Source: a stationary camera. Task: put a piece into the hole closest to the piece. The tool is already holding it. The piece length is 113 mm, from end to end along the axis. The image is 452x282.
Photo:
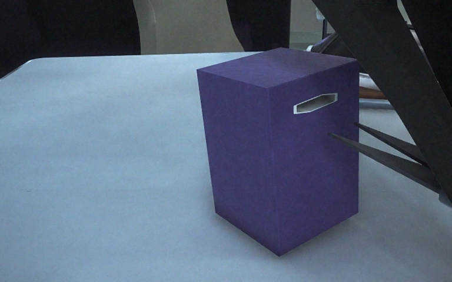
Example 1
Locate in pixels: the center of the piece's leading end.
(341, 128)
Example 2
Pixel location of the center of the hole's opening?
(316, 103)
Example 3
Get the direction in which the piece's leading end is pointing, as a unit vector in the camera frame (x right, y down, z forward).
[-0.58, -0.37, 0.73]
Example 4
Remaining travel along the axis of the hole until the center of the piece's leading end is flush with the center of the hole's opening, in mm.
5.9 mm
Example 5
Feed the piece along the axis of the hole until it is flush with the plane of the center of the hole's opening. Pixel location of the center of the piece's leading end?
(328, 124)
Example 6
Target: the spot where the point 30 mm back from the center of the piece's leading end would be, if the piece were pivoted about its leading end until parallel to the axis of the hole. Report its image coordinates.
(421, 153)
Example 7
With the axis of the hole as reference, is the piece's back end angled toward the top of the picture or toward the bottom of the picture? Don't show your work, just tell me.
down
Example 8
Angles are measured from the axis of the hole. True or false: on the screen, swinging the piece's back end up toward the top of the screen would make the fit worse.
False
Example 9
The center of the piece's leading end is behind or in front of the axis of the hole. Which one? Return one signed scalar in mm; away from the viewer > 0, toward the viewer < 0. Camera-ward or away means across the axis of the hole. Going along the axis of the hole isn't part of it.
8.9
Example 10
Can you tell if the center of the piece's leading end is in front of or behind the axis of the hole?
behind
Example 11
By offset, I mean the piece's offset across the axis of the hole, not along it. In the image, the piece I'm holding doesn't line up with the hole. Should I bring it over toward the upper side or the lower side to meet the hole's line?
upper
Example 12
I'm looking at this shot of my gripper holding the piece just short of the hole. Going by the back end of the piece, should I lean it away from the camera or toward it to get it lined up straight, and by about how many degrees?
Toward the camera, 3°
